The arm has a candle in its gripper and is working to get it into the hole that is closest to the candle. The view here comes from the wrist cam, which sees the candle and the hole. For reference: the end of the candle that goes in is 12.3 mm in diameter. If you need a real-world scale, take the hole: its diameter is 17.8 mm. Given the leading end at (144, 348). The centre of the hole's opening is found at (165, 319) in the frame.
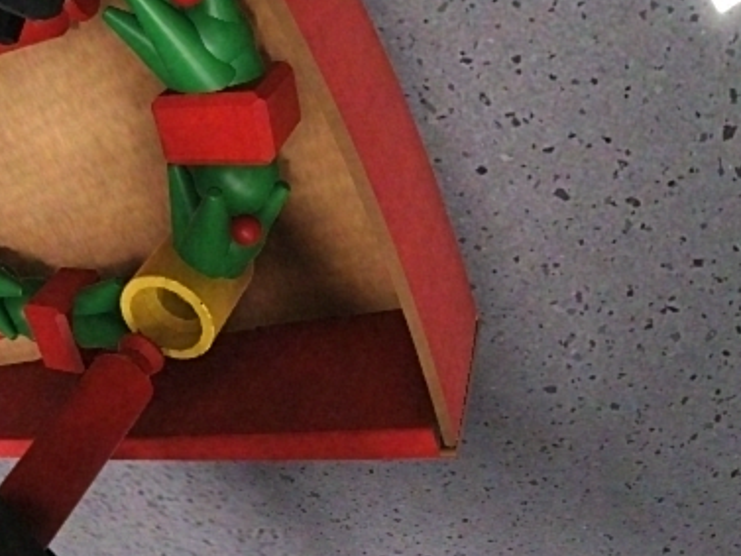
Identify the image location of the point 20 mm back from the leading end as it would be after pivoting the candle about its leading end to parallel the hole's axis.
(104, 404)

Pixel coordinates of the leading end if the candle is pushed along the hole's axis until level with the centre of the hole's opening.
(147, 345)

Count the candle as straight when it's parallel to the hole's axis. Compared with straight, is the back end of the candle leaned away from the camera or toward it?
Away from the camera

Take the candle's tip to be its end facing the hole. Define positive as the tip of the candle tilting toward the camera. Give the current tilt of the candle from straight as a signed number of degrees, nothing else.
8

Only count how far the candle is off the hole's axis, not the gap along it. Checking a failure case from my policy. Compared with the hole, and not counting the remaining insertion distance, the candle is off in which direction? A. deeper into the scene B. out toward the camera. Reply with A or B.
A
